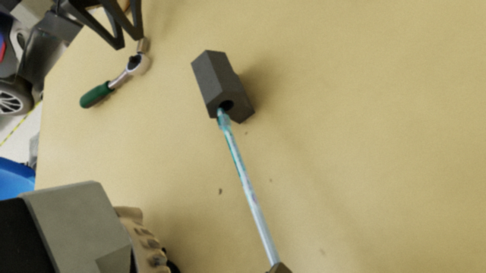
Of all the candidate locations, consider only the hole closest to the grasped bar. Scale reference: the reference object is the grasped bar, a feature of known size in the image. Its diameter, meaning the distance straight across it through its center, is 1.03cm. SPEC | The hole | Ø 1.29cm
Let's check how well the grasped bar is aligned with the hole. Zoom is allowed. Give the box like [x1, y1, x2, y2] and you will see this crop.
[180, 70, 280, 170]
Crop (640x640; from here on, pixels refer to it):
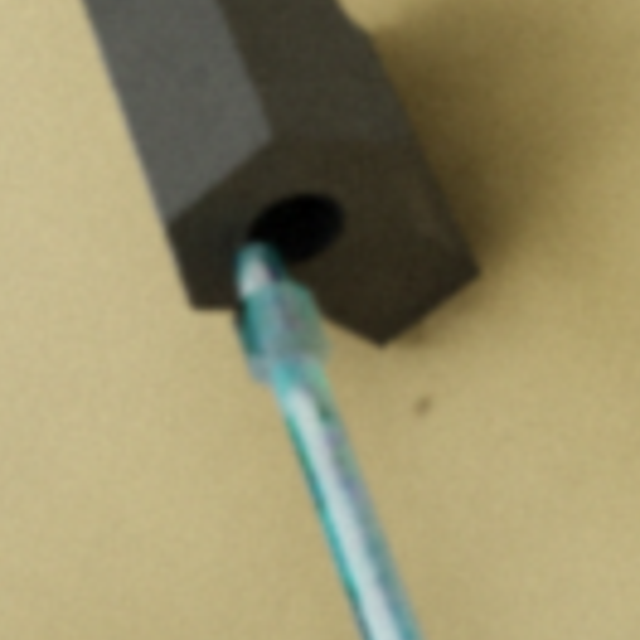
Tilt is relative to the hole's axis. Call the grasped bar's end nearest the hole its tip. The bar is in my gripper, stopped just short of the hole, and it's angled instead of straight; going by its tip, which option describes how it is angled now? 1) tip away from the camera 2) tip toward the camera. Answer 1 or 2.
1
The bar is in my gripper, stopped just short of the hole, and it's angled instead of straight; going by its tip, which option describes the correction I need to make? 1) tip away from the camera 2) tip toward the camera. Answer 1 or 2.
2
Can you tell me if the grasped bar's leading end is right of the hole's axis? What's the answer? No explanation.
no
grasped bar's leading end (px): (253,256)
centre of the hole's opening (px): (296,230)
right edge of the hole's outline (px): (344,211)
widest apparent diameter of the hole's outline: 103 px
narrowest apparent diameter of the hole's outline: 65 px
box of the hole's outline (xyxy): [246, 193, 345, 265]
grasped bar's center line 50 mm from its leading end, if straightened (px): (381,587)
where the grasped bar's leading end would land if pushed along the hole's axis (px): (249,246)
